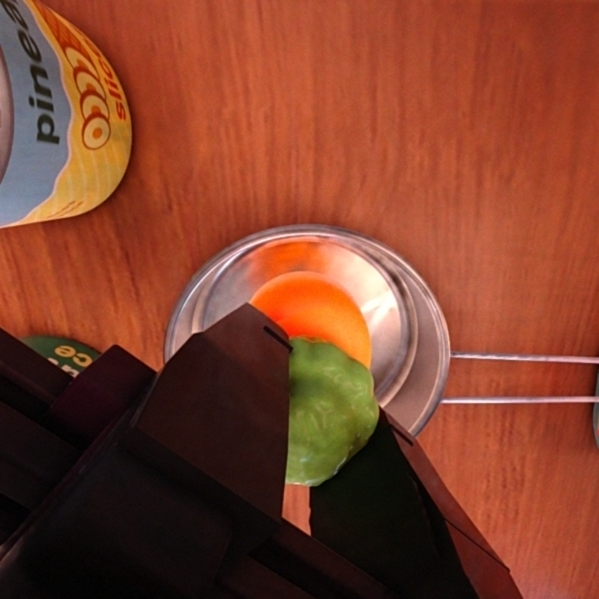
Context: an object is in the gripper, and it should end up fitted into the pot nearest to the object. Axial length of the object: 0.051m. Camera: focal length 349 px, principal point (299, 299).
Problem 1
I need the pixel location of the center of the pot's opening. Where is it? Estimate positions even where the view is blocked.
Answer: (307, 372)
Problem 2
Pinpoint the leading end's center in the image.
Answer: (302, 329)
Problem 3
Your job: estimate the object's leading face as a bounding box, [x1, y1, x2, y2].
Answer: [243, 270, 362, 382]
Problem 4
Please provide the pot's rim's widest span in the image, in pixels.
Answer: 272 px
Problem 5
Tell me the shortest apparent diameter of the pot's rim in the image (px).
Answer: 243 px
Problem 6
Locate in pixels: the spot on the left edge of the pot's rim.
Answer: (171, 382)
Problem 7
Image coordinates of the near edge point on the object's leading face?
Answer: (298, 270)
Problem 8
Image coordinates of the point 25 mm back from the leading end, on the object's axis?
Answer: (303, 368)
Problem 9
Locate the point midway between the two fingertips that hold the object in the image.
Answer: (302, 393)
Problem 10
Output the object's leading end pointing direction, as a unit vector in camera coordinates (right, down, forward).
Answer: [0.00, -0.31, 0.95]
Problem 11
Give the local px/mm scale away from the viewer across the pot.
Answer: 2.6
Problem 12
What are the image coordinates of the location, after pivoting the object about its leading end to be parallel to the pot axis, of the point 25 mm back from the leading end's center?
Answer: (305, 369)
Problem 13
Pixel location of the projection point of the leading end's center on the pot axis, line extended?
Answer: (308, 377)
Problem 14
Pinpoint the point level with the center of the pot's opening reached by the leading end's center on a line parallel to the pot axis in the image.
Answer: (302, 325)
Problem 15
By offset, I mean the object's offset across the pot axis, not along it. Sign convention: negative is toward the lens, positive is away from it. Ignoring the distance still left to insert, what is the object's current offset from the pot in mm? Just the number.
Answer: -17
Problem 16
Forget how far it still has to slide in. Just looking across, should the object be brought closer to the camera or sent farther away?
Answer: farther away
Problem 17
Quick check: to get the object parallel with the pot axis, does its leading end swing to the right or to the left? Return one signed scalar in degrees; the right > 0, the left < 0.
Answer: -1
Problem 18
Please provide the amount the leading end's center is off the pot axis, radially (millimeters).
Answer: 17 mm
